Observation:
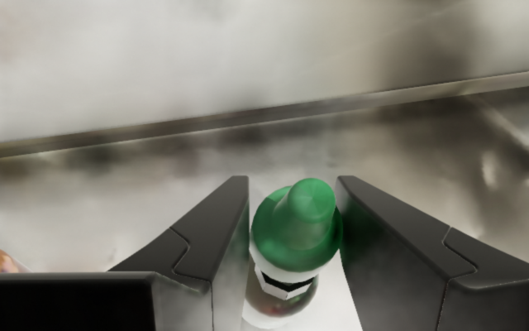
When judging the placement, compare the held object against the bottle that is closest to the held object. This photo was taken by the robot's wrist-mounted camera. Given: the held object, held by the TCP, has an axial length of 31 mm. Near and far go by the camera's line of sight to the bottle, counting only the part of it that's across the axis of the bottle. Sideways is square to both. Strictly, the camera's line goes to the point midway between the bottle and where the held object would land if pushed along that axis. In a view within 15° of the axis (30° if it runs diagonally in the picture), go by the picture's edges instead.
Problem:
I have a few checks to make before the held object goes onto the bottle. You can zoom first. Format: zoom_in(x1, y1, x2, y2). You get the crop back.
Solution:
zoom_in(190, 141, 380, 331)
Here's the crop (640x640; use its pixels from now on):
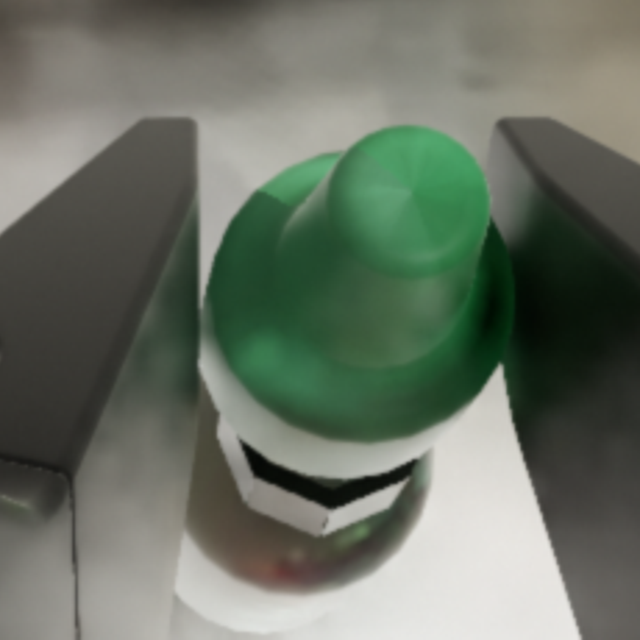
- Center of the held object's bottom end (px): (339, 339)
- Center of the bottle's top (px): (328, 399)
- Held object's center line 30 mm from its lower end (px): (383, 189)
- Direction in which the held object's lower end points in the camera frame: [-0.03, 0.42, 0.91]
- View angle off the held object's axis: 16 degrees
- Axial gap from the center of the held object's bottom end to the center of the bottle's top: 0.0063 m
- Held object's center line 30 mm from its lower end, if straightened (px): (397, 179)
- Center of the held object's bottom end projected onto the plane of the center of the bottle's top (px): (330, 364)

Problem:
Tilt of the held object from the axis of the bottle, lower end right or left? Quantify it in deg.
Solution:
Right, 1 degree

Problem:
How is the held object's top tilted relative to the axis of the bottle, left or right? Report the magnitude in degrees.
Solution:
Left, 1 degree

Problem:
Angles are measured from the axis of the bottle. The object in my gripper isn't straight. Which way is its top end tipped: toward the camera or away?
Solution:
Toward the camera.

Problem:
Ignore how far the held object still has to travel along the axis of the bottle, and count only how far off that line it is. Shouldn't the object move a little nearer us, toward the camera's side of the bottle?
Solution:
Yes
